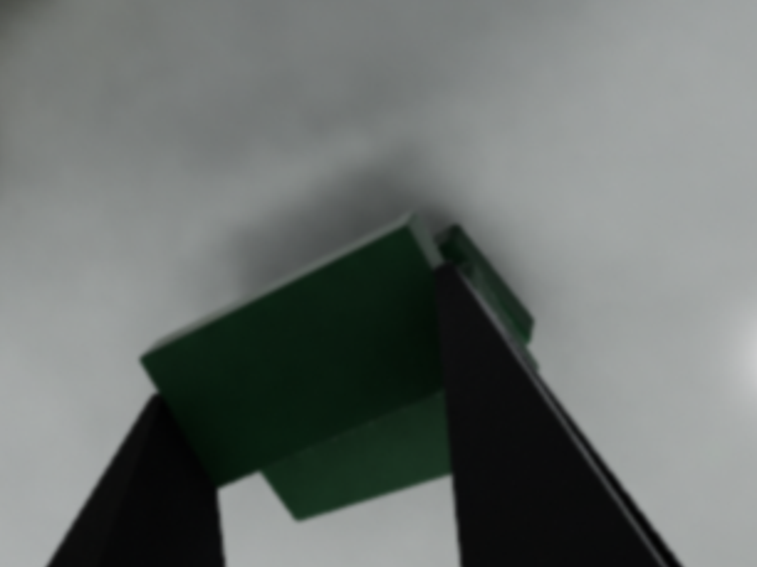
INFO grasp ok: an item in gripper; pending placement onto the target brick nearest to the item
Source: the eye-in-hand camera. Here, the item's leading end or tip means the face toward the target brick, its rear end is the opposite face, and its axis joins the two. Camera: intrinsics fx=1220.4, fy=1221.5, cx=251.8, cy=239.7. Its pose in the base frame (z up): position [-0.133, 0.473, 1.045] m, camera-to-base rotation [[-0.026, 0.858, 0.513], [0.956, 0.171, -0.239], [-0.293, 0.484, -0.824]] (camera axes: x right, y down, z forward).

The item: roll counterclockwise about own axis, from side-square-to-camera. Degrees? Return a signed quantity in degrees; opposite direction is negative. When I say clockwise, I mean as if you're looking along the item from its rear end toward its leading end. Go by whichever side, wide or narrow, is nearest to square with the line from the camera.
-29
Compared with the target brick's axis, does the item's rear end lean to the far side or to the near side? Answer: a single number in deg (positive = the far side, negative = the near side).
-12
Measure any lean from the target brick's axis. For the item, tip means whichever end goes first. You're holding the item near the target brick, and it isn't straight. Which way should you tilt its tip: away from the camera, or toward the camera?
toward
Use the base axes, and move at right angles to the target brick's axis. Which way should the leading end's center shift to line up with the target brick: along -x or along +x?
+x
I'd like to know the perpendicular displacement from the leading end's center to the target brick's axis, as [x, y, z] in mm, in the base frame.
[18.8, 7.6, 0.0]
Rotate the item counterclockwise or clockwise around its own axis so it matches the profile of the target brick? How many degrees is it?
1° clockwise
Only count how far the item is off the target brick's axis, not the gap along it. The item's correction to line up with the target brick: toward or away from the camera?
Away
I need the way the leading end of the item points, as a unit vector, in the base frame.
[0.22, 0.01, -0.98]
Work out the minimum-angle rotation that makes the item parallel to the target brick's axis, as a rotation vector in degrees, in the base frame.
[-1, 12, 0]
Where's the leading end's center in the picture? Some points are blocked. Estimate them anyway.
[318, 346]
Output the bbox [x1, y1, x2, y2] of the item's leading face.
[155, 209, 496, 467]
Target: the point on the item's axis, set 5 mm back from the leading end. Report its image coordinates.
[309, 360]
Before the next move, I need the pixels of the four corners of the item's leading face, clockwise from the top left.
[155, 340], [416, 209], [496, 352], [231, 467]
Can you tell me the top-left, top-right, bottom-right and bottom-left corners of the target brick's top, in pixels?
[219, 422], [464, 330], [541, 451], [295, 527]
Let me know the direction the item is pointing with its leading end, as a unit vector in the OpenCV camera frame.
[0.29, -0.29, 0.91]
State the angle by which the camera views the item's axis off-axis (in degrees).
26
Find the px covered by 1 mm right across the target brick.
7.0
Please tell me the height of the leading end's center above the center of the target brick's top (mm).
6.6
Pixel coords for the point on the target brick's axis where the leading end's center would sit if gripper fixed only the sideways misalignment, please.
[363, 465]
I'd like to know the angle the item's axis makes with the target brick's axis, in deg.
12
